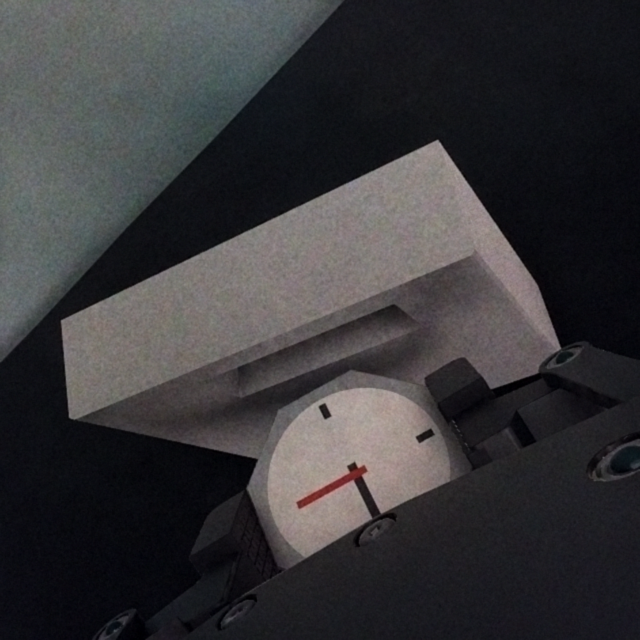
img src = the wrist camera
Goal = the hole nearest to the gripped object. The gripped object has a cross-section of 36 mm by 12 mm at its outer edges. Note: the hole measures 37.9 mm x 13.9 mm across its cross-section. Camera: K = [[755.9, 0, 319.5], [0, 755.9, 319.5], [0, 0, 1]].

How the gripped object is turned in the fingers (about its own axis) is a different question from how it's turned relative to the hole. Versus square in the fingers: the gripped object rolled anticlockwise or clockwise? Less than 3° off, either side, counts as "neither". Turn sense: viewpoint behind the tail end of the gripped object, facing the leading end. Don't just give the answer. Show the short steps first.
Across its leading end, its midline runs from [281, 425] to [366, 379]
Square in the fingers, that would run from [283, 427] to [364, 377]
So it's rolled about 5° clockwise
Answer: clockwise
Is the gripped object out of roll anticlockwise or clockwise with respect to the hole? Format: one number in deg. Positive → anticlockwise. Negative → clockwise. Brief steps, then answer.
Across its leading end, its midline runs from [281, 425] to [366, 379]
Matched to the hole, that would run from [286, 429] to [362, 374]
So it's rolled about 13° clockwise
Answer: -13
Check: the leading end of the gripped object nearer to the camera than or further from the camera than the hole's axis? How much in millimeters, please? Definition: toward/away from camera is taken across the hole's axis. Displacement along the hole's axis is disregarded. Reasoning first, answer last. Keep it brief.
Leading end at [323, 402], hole at [310, 355]
Gap along the axis ≈ 5.1 mm
Pushed straight in, it lands at [318, 376]
Its miss has a component of 22.7 px further from the camera
Scale that way ≈ 1.89 px/mm
Offset = 22.7 / 1.89 = 12.0 mm
Answer: 12.0 mm further
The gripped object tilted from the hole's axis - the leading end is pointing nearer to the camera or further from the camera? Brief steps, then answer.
If it were straight, the gripped object would be seen about 73° from end-on
It's seen about 61° from end-on
Its tail end leans 73 - 61 = 12° nearer to the camera, so its leading end points further from the camera
Answer: further
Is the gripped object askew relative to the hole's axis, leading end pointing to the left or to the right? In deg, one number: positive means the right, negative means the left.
-12
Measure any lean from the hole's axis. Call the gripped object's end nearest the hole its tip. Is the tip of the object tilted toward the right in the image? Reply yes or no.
no
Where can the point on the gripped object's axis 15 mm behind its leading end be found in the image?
[357, 470]
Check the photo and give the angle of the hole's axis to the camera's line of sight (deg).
69
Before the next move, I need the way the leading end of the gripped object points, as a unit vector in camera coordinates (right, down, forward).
[-0.39, -0.72, 0.57]
